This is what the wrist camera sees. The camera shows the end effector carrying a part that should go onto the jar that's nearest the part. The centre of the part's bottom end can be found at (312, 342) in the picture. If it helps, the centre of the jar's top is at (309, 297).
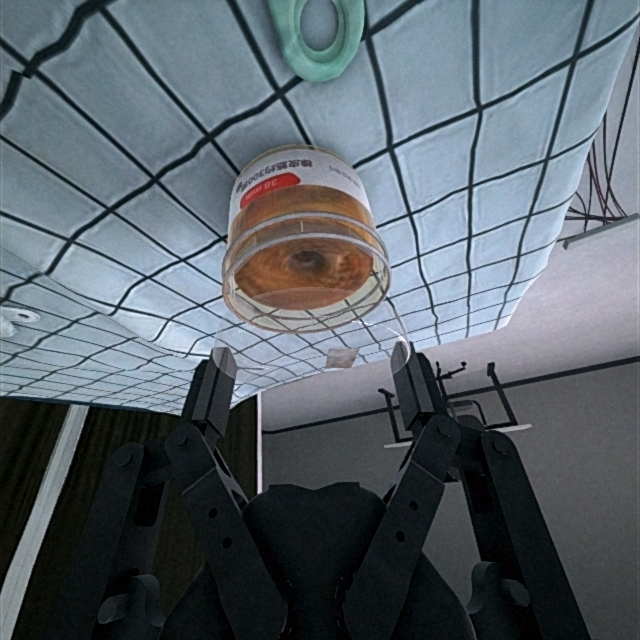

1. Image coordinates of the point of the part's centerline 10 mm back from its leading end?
(312, 362)
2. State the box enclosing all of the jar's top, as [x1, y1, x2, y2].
[222, 234, 392, 334]
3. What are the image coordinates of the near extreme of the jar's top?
(302, 234)
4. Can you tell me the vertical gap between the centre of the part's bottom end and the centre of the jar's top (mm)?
23.0 mm
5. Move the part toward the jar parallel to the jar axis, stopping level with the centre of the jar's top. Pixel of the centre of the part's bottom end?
(308, 301)
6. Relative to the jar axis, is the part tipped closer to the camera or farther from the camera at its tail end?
Closer
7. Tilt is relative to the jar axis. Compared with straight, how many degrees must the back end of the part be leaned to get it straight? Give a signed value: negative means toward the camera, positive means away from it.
+2°
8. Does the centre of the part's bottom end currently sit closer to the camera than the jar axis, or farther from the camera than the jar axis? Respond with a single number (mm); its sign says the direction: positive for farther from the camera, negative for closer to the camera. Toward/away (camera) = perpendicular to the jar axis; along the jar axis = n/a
3.6
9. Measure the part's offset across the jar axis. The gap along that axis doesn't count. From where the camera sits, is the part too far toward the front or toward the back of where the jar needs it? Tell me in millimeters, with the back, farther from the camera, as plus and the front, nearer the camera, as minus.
+3.6 mm
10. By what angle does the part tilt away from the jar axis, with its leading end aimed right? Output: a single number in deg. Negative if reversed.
5
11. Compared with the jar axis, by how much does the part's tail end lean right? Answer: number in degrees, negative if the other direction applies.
-5
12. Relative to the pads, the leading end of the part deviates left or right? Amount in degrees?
0°
